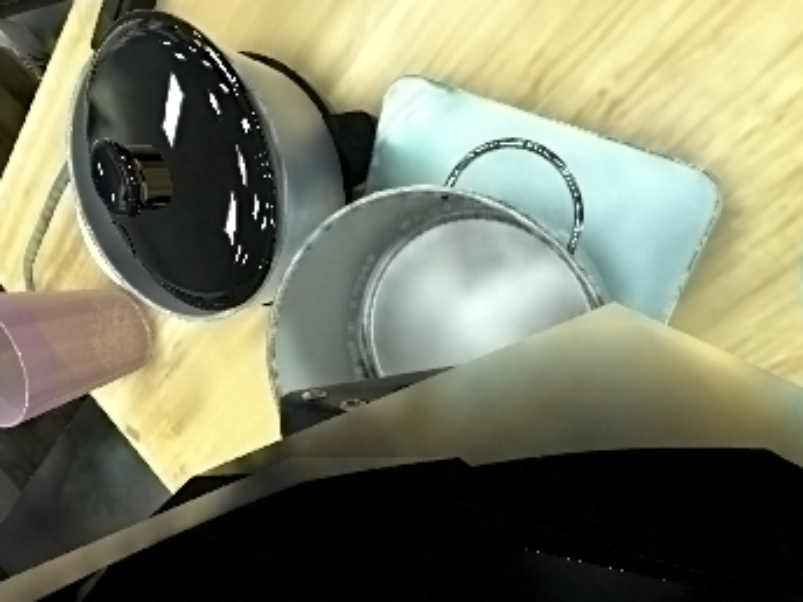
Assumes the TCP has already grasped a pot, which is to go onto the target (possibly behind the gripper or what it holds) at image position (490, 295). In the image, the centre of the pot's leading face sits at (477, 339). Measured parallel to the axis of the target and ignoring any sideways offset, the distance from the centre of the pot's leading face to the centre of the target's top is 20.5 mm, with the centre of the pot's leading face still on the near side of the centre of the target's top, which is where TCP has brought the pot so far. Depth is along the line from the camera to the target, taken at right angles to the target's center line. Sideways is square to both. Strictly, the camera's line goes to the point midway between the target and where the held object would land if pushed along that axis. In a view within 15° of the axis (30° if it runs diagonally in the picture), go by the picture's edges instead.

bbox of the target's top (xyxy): [324, 65, 734, 501]
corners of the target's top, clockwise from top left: (388, 65), (734, 176), (581, 501), (324, 377)
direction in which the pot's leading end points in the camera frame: [0.25, -0.29, 0.92]
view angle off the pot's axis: 21.0 degrees
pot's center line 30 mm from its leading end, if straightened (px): (448, 358)
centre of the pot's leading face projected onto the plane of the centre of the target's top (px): (493, 328)
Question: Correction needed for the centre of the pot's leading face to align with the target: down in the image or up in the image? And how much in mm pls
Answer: up, 13.2 mm
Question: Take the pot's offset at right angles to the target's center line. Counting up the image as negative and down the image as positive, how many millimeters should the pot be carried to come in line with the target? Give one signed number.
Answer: -13.2 mm
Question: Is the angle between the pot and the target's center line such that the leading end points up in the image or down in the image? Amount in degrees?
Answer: up, 3.0 degrees
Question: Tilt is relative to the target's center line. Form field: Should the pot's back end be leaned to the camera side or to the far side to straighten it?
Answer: The back end should be leaned 4.6° to the far side.
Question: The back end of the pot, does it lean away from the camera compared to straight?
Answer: No
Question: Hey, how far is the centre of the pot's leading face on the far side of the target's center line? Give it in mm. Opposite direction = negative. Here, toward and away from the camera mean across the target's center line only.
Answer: +6.8
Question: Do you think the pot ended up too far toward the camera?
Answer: No
